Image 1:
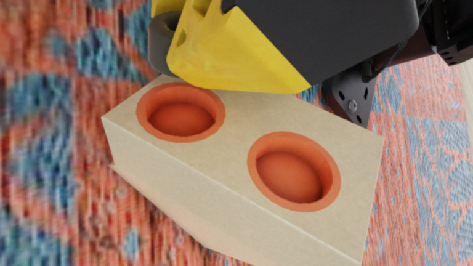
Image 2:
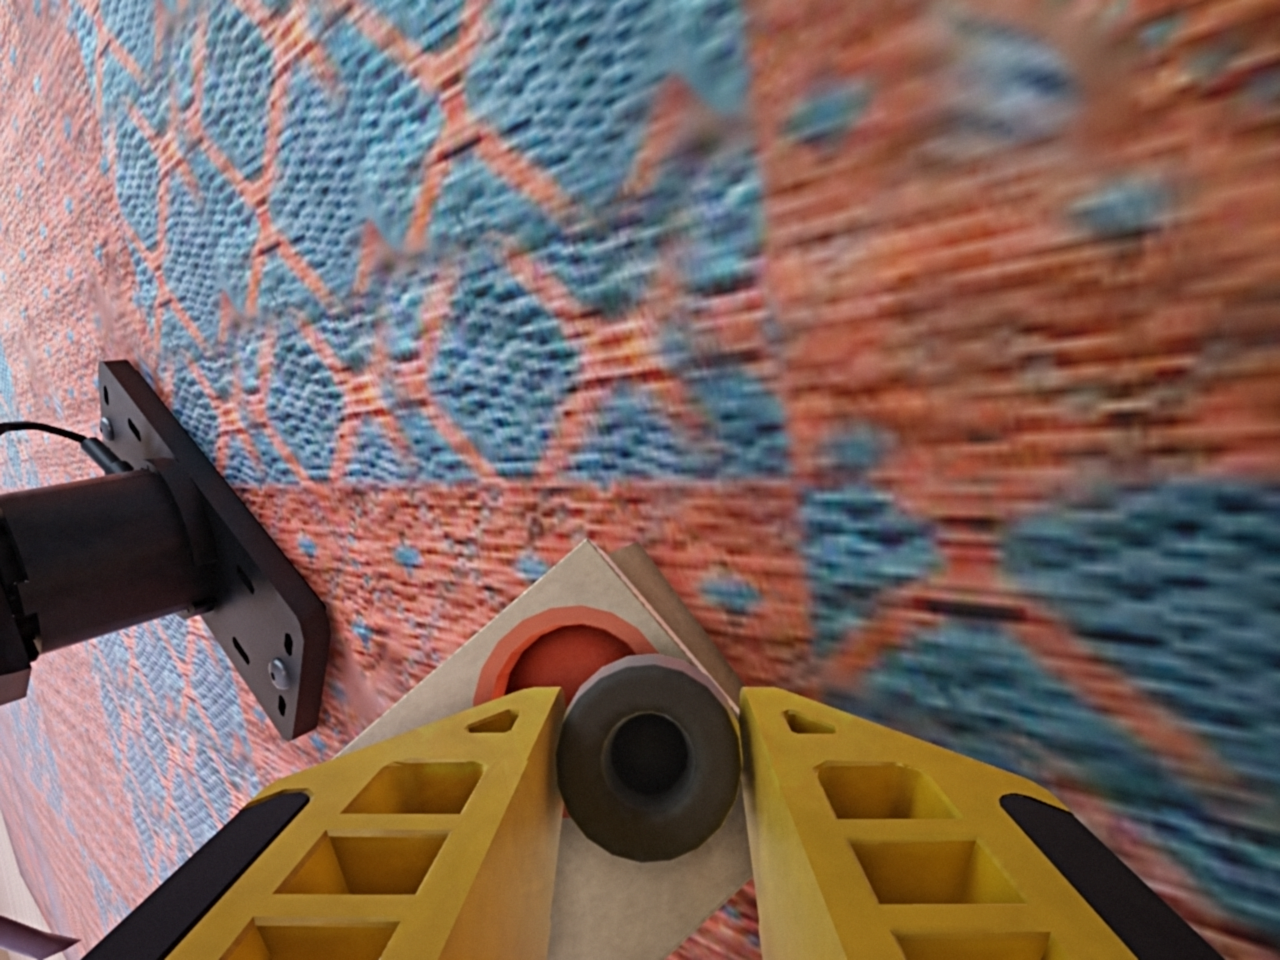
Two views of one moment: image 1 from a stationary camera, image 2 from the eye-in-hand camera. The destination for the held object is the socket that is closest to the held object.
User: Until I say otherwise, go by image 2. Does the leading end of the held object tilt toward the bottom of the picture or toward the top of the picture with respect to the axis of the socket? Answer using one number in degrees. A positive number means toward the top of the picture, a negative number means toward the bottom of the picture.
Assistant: -1
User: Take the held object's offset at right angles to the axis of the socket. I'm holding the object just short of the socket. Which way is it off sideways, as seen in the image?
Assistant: Right.
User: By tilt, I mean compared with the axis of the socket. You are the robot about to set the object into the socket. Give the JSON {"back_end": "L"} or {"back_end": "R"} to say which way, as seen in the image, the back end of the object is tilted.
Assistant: {"back_end": "R"}
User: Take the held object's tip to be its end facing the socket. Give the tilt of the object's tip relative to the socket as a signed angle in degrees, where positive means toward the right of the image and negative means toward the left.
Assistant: -2°
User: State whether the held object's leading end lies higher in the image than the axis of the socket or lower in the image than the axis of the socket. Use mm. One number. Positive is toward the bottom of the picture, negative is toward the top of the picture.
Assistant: 3.8
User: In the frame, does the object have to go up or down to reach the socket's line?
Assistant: It has to go up in the frame.
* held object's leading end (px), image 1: [184, 60]
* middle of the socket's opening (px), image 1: [182, 109]
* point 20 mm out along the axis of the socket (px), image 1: [182, 63]
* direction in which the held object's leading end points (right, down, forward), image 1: [-0.12, 0.69, 0.72]
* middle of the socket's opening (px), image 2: [572, 708]
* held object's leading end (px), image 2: [650, 746]
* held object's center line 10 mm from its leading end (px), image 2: [648, 757]
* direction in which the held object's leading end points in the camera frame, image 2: [0.03, 0.22, 0.97]
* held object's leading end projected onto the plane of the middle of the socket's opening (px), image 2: [654, 734]
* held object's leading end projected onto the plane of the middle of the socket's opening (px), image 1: [184, 86]
